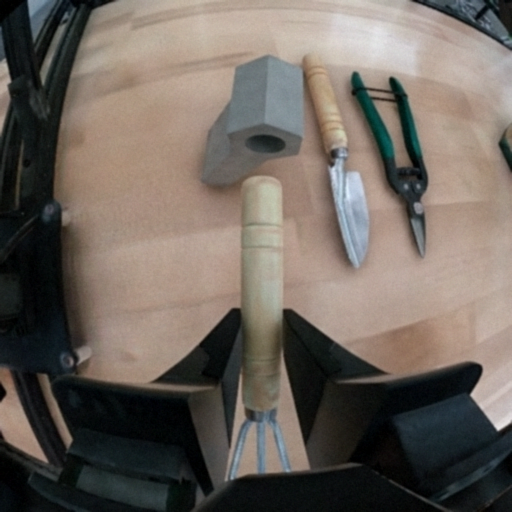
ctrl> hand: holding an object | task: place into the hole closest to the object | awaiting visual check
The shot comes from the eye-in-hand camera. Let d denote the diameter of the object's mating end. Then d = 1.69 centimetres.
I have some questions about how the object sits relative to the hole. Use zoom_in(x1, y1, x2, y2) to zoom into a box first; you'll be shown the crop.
zoom_in(140, 120, 390, 370)
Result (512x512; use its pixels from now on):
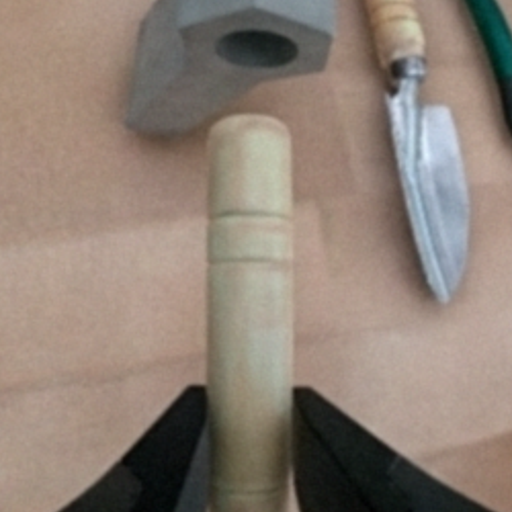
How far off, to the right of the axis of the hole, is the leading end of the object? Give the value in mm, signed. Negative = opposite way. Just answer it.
-1
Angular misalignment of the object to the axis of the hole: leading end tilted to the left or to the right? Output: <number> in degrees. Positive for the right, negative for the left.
-4
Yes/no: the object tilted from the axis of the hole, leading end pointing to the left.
Yes
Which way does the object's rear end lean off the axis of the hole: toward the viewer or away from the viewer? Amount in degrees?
0 deg
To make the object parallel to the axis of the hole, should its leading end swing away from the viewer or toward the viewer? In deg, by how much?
0 deg
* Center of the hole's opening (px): (256, 50)
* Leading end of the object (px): (248, 122)
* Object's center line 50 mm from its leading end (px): (248, 369)
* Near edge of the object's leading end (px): (249, 109)
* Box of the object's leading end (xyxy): [212, 109, 285, 133]
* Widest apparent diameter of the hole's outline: 85 px
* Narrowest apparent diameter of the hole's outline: 38 px
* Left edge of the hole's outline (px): (213, 48)
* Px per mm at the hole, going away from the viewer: 2.1
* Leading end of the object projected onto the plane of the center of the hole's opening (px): (253, 49)
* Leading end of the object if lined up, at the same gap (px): (252, 122)
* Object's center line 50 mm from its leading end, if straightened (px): (233, 368)
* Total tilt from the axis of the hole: 4 deg
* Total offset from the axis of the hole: 1 mm
